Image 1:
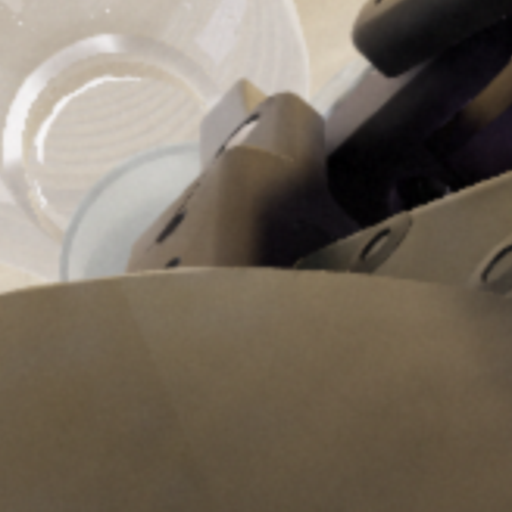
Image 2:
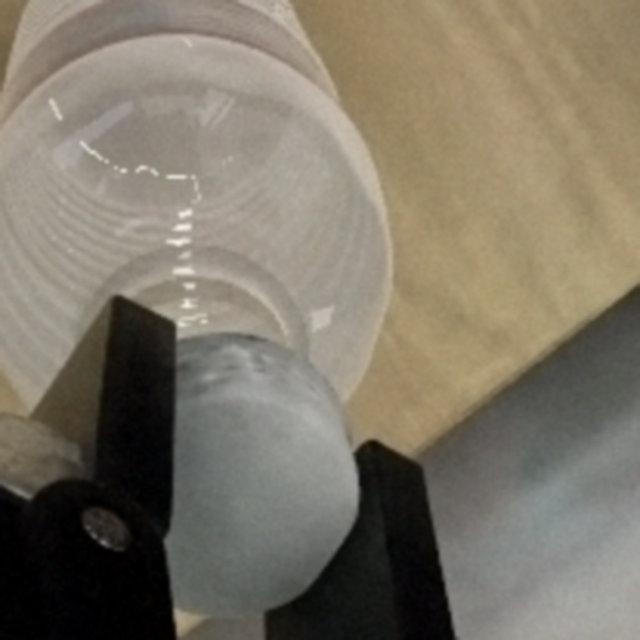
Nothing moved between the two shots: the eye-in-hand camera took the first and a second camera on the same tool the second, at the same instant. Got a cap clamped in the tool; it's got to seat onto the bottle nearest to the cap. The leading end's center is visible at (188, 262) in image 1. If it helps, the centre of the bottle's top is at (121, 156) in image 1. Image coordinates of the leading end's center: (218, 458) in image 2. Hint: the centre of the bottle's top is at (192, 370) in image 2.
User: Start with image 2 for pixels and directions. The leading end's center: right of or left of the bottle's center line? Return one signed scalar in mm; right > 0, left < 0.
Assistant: +2

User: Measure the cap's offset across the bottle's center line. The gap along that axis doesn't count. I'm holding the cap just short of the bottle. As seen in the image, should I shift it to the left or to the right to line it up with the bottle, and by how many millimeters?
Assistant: To the left, 2 mm

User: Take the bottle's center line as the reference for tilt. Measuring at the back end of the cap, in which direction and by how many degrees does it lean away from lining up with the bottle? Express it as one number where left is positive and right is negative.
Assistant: -3.1°

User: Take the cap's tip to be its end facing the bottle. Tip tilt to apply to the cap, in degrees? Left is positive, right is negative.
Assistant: -3.1°

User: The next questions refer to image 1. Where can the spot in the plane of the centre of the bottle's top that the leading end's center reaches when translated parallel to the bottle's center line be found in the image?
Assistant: (155, 170)

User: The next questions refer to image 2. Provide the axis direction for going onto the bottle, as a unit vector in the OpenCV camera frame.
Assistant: [-0.08, -0.47, 0.88]

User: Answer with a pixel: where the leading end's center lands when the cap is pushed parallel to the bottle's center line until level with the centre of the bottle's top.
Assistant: (202, 336)

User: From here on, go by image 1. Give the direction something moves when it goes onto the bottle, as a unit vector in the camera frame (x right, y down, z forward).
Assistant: [-0.07, -0.37, 0.93]

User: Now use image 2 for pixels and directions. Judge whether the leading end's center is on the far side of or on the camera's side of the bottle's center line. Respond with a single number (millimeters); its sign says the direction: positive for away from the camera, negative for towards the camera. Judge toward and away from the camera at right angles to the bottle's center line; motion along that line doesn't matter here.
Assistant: -5

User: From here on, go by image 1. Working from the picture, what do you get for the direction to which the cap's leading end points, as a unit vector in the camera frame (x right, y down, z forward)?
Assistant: [-0.09, -0.42, 0.90]

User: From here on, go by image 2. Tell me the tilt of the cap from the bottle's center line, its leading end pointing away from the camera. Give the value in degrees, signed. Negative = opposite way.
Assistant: +1.2

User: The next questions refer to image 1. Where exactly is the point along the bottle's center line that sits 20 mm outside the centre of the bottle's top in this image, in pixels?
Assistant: (136, 204)

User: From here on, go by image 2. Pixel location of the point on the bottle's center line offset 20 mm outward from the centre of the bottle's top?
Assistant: (200, 438)

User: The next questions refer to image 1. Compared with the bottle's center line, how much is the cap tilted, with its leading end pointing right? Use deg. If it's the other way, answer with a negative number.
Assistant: +0.1
